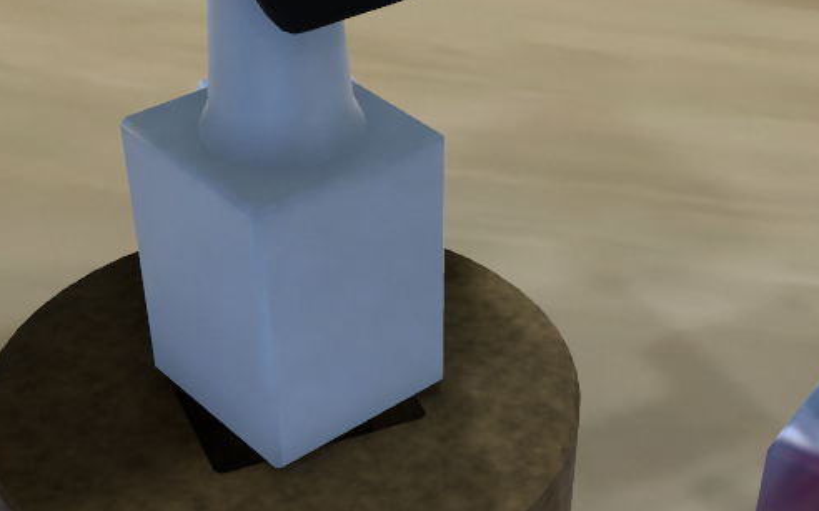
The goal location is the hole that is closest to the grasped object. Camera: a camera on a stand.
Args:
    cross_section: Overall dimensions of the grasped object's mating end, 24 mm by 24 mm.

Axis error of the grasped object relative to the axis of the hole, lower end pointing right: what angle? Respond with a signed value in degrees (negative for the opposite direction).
1

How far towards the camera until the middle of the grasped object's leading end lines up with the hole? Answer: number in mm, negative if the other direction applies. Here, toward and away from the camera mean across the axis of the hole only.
0

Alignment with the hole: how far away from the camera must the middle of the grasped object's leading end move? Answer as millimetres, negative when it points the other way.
0

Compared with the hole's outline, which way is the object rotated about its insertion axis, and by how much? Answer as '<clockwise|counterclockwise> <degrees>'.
counterclockwise 17

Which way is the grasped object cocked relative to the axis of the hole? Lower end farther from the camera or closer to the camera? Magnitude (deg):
Farther, 1 deg

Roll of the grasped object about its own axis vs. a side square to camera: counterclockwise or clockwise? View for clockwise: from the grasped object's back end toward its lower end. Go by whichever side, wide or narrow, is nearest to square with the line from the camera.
Counterclockwise
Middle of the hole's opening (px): (287, 380)
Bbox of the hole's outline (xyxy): [151, 298, 428, 475]
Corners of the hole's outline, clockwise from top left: (151, 345), (348, 298), (428, 416), (216, 475)
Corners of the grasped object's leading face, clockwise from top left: (152, 367), (319, 288), (447, 381), (278, 474)
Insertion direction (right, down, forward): [-0.07, 0.78, 0.62]
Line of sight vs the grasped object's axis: 51 deg
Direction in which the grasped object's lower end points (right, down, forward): [-0.06, 0.78, 0.63]

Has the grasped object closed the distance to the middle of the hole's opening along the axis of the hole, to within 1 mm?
Yes
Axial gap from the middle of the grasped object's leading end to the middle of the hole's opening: 0 mm
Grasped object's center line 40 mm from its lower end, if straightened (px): (283, 61)
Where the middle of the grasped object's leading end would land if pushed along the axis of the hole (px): (300, 377)
